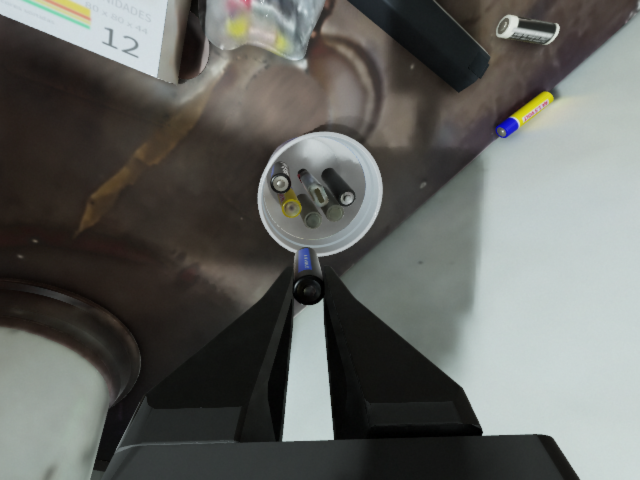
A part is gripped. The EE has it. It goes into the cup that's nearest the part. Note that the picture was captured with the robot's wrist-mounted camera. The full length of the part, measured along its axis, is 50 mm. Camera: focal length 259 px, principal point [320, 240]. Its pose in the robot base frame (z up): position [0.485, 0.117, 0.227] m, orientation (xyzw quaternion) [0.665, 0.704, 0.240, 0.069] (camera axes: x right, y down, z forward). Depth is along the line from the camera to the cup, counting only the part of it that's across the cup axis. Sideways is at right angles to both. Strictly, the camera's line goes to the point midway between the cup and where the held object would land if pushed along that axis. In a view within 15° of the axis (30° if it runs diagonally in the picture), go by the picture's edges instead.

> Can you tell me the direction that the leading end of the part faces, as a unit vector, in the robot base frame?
[0.22, 0.16, -0.96]
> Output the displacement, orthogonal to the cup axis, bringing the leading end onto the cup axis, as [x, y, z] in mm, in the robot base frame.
[-30.0, 12.4, 0.0]
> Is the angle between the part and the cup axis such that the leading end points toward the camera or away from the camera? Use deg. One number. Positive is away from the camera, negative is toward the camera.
16
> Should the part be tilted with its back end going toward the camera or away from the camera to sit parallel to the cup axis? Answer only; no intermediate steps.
away
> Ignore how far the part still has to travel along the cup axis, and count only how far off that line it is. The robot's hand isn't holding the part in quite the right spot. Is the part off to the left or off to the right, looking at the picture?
It's off to the left.
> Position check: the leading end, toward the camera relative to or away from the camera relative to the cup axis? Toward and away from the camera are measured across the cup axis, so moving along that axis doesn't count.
away
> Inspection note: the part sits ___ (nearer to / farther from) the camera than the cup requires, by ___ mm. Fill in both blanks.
Farther from, 19 mm
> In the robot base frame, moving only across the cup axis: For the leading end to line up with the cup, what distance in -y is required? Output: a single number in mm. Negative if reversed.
-12
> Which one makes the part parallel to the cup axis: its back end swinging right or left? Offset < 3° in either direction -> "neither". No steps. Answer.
neither
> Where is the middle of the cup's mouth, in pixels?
[323, 200]
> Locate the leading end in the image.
[305, 257]
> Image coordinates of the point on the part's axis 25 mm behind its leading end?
[307, 271]
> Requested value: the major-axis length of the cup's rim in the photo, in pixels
122
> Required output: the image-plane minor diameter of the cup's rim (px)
112
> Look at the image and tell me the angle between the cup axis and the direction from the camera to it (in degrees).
22
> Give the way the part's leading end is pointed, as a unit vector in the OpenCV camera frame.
[-0.08, -0.22, 0.97]
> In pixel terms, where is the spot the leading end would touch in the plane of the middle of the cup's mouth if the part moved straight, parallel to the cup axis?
[300, 242]
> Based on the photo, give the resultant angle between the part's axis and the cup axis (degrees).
16
